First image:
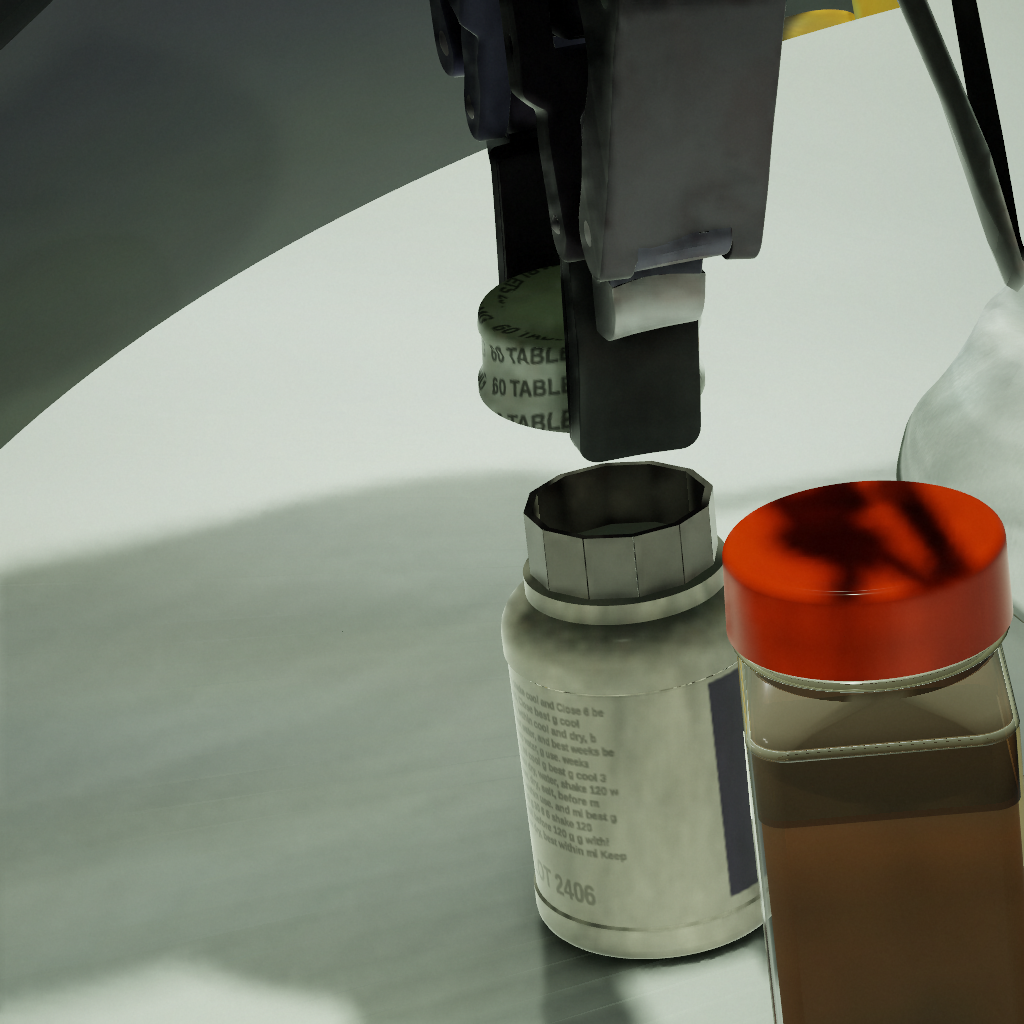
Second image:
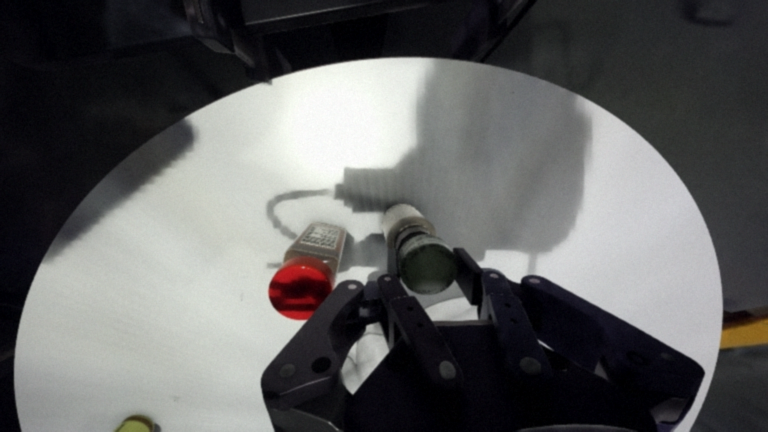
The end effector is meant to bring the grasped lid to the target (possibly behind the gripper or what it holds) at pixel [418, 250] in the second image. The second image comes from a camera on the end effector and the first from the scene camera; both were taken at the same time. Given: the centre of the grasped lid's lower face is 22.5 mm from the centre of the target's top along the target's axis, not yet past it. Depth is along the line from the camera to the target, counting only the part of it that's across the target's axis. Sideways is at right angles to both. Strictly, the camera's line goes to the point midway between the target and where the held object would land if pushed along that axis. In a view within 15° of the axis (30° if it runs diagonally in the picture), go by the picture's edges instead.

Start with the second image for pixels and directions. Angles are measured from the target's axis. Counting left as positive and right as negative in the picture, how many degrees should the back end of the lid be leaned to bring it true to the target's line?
-5°

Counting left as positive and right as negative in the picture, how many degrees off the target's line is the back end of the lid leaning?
5°

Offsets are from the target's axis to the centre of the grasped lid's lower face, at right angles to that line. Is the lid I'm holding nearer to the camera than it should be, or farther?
It's nearer than it should be.

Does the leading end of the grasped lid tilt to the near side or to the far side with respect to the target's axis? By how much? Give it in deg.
Near side, 1°
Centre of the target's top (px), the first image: (617, 497)
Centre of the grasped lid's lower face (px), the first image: (591, 383)
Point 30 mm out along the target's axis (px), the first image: (599, 340)
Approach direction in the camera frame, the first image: [0.12, 0.91, 0.40]
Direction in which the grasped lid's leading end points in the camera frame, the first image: [0.04, 0.89, 0.46]
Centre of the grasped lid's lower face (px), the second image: (424, 259)
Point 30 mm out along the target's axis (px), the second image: (428, 267)
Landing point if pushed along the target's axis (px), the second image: (417, 248)
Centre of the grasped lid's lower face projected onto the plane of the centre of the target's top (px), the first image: (605, 501)
